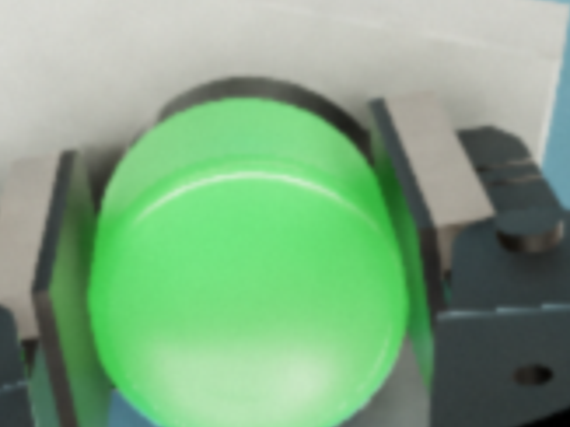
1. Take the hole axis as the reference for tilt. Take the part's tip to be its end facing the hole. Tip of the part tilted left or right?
Left
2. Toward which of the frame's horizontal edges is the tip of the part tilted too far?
Toward the top edge
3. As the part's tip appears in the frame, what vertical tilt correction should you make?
Tip tilted down
